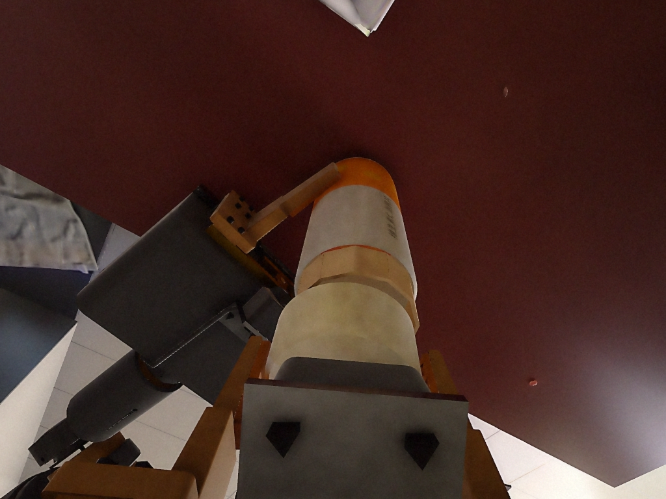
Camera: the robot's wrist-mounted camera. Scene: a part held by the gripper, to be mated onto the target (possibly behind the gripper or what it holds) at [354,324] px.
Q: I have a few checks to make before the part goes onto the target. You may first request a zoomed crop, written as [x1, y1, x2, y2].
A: [210, 180, 500, 470]
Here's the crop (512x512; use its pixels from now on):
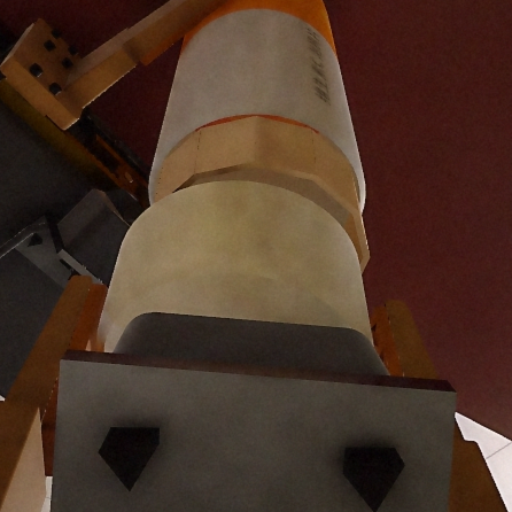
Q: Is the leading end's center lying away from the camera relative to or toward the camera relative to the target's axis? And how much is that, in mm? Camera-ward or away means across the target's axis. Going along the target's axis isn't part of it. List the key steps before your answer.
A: Leading end at (237, 279), target at (255, 255)
Gap along the axis ≈ 2.5 mm
Pushed straight on, it lands at (237, 270)
Its miss has a component of 16.3 px away from the camera
Scale that way ≈ 3.5 px/mm
Offset = 16.3 / 3.5 = 4.7 mm
Final answer: away, 4.7 mm
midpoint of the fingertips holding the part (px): (235, 316)
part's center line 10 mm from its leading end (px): (235, 314)
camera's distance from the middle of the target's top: 14.2 cm
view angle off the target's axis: 42°
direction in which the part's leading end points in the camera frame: [0.06, -0.50, 0.86]
